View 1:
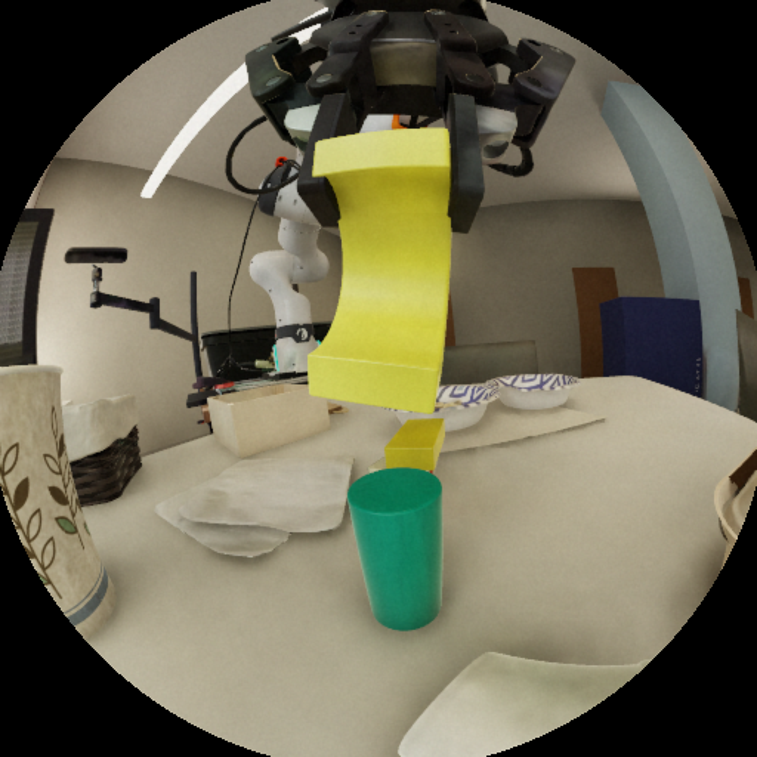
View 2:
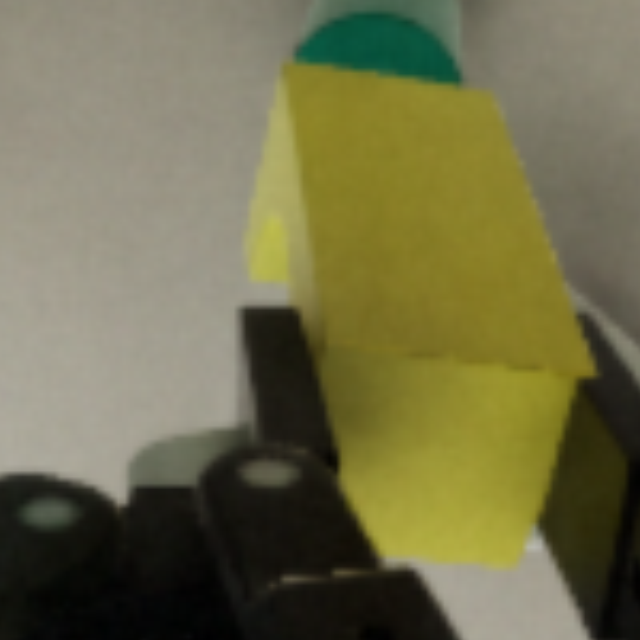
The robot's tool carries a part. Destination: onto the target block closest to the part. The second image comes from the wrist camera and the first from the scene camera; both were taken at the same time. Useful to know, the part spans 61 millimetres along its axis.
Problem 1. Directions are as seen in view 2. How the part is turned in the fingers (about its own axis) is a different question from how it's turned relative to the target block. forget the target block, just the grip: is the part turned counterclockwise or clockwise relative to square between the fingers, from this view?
clockwise

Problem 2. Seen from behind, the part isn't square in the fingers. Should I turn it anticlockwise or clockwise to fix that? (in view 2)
anticlockwise

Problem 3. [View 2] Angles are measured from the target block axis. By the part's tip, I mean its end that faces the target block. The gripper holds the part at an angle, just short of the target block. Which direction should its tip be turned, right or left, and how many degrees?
Right, 10 degrees

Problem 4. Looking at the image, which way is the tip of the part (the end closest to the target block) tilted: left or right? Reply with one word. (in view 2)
left

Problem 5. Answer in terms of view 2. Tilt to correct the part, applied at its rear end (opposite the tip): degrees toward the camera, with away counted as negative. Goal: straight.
11°

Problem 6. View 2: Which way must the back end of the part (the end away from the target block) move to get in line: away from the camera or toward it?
Toward it
